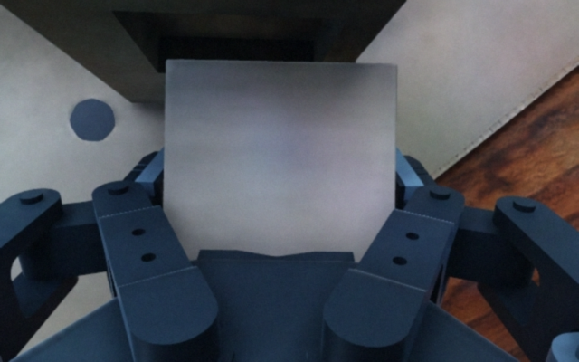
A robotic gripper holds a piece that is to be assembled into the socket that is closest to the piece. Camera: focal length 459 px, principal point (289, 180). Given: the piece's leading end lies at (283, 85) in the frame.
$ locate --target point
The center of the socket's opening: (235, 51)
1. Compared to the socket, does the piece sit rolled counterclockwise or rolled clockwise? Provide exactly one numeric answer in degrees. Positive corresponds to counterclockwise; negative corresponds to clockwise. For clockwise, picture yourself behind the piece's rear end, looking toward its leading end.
5
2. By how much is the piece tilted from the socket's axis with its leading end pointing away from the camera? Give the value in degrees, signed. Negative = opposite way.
-1
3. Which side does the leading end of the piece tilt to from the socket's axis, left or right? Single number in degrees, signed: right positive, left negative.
1
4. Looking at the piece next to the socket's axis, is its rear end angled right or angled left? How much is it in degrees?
1° left
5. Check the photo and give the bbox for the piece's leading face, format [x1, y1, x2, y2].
[165, 58, 398, 104]
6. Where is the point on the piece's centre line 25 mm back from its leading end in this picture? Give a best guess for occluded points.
(281, 164)
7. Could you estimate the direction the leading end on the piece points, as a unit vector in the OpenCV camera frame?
[0.02, -1.00, 0.00]
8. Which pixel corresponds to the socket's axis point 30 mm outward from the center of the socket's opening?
(234, 145)
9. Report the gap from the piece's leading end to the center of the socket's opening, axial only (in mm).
11.1
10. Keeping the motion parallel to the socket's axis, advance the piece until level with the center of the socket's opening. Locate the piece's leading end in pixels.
(283, 51)
